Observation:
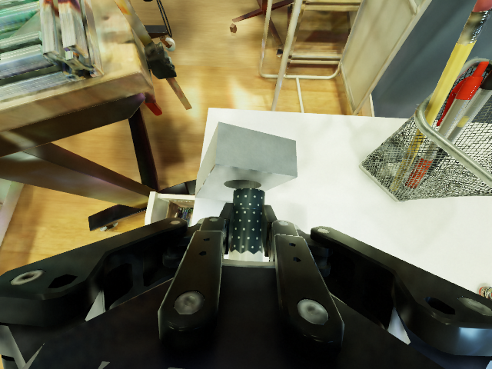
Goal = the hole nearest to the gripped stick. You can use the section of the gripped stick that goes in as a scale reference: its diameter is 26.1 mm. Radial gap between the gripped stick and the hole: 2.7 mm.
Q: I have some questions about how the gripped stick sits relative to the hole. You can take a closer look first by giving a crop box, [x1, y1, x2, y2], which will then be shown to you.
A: [190, 150, 320, 280]
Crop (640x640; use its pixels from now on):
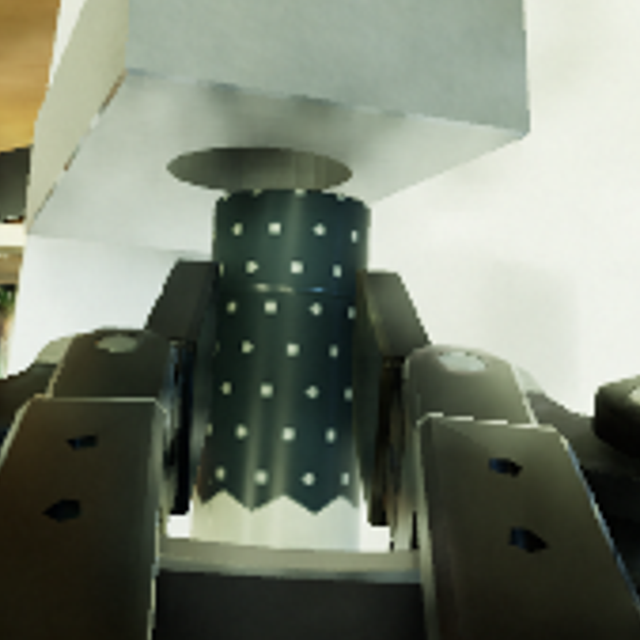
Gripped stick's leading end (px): (292, 204)
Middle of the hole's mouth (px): (259, 173)
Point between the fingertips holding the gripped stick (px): (287, 332)
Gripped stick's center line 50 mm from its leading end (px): (280, 526)
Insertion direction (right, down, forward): [0.03, -0.96, 0.26]
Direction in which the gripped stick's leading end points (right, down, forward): [0.04, -0.97, 0.24]
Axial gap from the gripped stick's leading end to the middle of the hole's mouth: 6.0 mm
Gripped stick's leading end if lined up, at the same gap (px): (258, 207)
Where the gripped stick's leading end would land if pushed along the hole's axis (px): (293, 169)

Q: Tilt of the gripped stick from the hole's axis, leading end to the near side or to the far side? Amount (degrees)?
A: Near side, 1°

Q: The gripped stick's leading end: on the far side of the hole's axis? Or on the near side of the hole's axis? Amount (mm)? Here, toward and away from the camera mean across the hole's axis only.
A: Can't tell exactly from this view: probably between 11.0 mm to the near side and 0.0 mm. A closer look or another angle would help.
